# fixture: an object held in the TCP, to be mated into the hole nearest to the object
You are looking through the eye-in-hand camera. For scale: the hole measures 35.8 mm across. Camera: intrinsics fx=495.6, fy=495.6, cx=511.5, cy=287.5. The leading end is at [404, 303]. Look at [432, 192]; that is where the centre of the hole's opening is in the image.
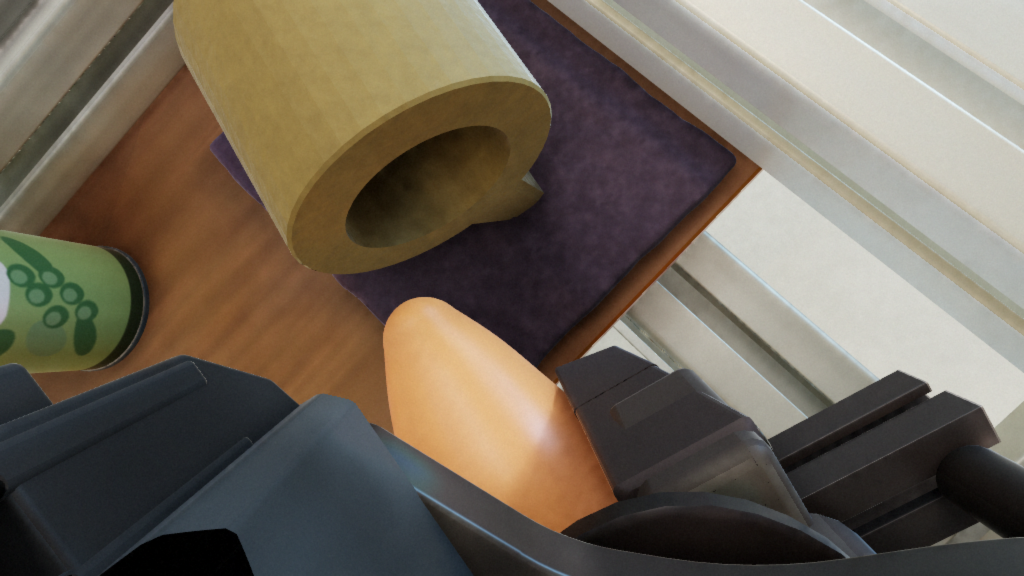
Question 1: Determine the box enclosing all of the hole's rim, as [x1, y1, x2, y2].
[345, 125, 510, 247]
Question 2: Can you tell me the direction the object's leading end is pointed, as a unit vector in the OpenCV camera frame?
[-0.55, -0.82, 0.17]
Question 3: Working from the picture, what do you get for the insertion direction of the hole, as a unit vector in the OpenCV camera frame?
[-0.54, -0.82, 0.19]
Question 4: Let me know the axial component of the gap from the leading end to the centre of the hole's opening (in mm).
16.4 mm
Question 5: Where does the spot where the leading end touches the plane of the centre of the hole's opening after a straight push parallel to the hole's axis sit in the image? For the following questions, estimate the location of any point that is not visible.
[360, 231]
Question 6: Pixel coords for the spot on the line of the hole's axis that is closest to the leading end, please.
[476, 261]
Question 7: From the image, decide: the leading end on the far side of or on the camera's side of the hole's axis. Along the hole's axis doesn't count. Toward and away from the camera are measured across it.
camera's side
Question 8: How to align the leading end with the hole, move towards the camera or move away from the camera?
away
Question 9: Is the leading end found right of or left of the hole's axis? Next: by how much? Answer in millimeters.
left, 15.4 mm
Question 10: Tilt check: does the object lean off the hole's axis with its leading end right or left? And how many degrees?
left, 1°
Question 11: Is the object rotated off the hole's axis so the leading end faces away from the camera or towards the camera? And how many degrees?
towards, 1°
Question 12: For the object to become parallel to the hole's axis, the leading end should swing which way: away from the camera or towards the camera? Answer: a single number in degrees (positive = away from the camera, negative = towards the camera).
1
